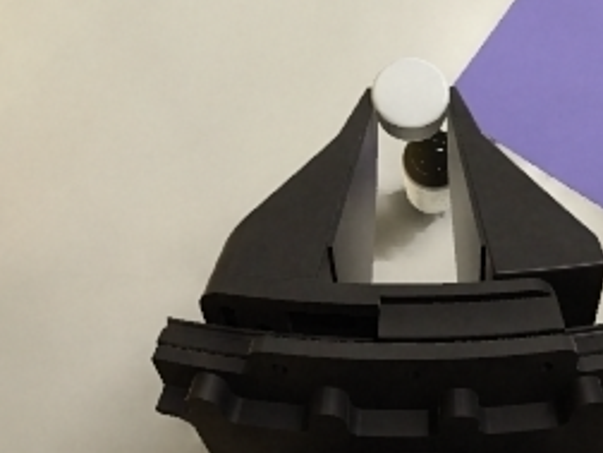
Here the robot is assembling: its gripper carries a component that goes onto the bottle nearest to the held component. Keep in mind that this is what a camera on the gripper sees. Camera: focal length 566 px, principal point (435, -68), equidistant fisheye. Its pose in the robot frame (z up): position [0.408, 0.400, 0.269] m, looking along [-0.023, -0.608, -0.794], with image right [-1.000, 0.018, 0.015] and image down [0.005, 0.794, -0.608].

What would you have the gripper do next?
Shift the component 7.1 mm right and 2.3 mm closer to the camera. Then push it straight on.
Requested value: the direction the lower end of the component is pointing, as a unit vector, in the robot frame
[0.00, -0.01, -1.00]
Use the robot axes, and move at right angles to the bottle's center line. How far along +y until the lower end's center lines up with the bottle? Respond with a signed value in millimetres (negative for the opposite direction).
2.3
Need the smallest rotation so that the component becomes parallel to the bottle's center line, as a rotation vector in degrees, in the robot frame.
[0, 0, 0]
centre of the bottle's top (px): (434, 151)
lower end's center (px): (411, 107)
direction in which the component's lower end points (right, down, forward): [-0.01, 0.60, 0.80]
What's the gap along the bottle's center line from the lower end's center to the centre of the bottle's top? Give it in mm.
Unclear at this size: probably 30 to 51 mm. A closer look would help.
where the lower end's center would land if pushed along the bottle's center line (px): (414, 145)
